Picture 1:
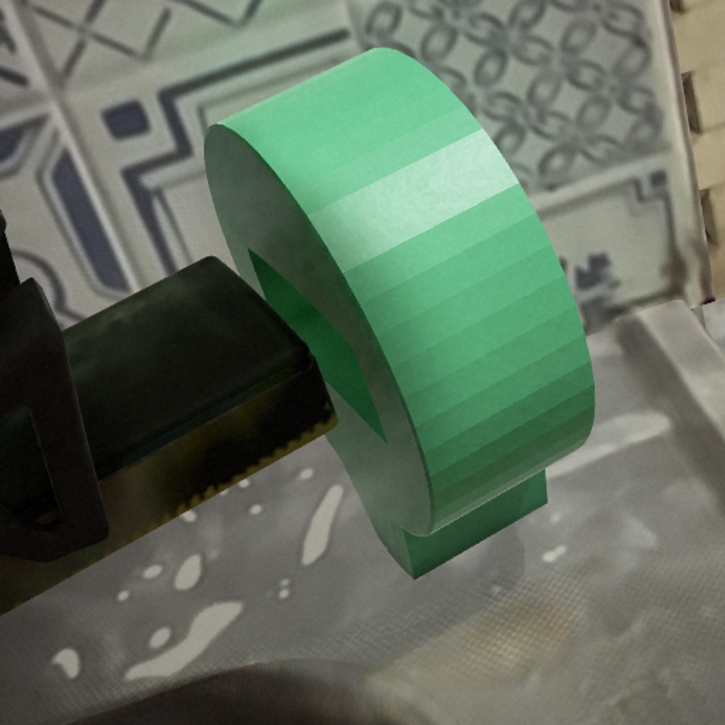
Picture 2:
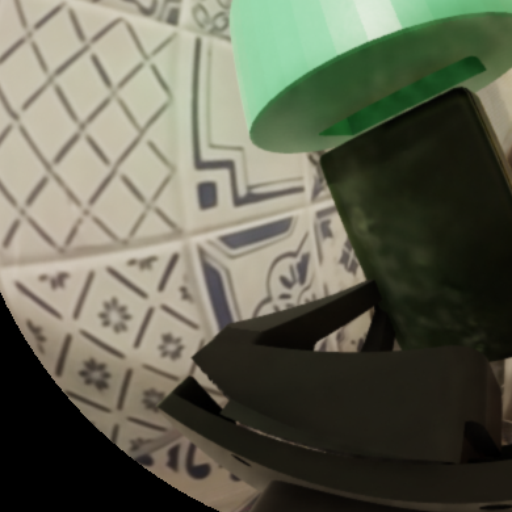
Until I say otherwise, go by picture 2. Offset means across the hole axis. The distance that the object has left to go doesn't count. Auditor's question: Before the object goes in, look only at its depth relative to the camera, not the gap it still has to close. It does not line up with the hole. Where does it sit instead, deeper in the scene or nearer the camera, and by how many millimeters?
Nearer the camera, 2.4 mm
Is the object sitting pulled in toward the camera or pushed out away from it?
Pulled in toward the camera, 2.4 mm.
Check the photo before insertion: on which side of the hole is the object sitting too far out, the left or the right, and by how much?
The left, 6.1 mm
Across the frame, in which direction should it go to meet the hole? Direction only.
right
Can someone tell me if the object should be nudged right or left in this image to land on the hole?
It should be nudged right.
